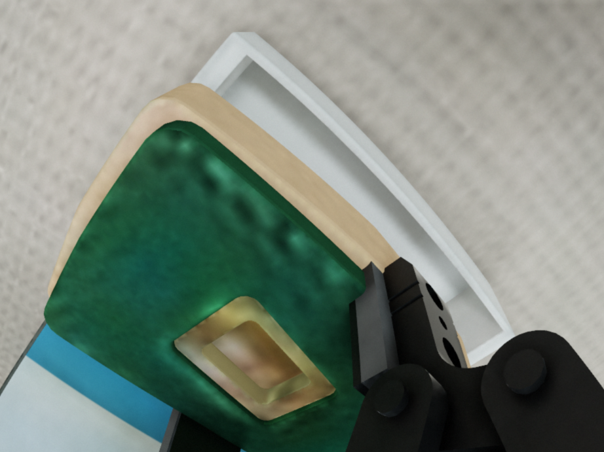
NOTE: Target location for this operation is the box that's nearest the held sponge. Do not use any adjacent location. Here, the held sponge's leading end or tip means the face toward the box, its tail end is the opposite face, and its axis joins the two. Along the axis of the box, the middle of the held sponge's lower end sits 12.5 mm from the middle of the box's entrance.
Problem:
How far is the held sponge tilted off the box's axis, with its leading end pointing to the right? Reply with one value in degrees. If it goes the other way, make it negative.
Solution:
0
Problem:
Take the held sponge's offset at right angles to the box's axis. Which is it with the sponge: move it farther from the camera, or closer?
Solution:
Move it farther from the camera, 7.1 mm.
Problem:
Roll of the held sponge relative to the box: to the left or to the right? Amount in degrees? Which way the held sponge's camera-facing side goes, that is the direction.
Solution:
0°
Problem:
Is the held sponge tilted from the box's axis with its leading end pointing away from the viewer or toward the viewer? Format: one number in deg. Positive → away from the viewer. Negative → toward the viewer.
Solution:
-1
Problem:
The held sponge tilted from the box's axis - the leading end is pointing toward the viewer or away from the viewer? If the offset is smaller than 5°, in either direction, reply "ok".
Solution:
ok
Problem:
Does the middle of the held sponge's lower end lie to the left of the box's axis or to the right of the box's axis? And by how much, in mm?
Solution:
Left, 7.7 mm
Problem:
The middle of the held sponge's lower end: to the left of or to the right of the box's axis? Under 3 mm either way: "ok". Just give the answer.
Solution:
Left
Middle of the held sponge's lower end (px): (277, 297)
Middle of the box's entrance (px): (302, 294)
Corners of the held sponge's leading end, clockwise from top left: (198, 63), (478, 345), (318, 430), (64, 251)
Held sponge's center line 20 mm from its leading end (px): (269, 346)
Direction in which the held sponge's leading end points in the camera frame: [0.13, -0.64, 0.76]
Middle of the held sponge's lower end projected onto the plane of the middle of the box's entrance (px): (280, 273)
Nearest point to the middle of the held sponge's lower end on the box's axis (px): (301, 319)
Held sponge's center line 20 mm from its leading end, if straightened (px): (269, 345)
